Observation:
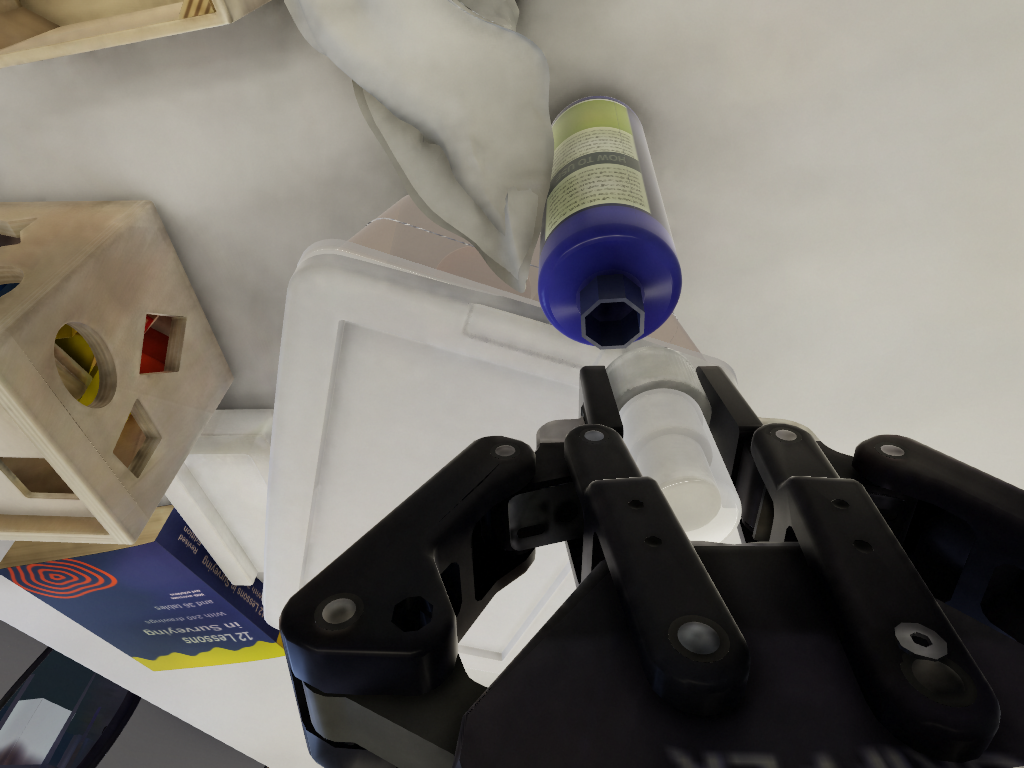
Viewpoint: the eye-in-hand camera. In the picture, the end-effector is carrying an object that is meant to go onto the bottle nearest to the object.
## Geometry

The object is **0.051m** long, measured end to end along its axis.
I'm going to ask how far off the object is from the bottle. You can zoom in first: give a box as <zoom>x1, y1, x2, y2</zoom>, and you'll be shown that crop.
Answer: <zoom>280, 110, 820, 650</zoom>
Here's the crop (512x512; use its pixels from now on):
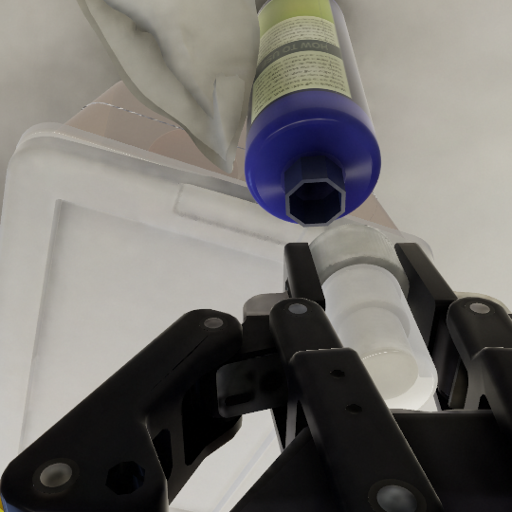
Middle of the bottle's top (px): (315,203)
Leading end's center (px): (348,265)
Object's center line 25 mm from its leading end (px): (364,316)
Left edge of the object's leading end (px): (300,273)
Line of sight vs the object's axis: 33.1°
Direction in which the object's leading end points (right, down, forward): [0.02, -0.51, 0.86]
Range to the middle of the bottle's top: 20.3 cm
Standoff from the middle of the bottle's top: 37 mm
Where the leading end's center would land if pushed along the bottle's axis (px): (336,191)

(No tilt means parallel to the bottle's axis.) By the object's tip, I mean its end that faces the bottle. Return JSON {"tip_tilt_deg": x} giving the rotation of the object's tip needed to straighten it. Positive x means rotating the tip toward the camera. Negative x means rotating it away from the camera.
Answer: {"tip_tilt_deg": 10.7}

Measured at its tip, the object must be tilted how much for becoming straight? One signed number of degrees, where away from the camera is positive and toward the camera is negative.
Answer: -10.7°

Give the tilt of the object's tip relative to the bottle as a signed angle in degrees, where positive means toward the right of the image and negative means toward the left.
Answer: -4.4°

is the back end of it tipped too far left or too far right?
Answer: right

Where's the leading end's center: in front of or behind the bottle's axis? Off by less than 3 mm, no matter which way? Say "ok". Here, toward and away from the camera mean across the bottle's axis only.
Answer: In front

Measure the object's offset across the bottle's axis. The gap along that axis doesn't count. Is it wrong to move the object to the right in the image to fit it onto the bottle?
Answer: Yes

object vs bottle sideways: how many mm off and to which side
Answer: 8 mm, right
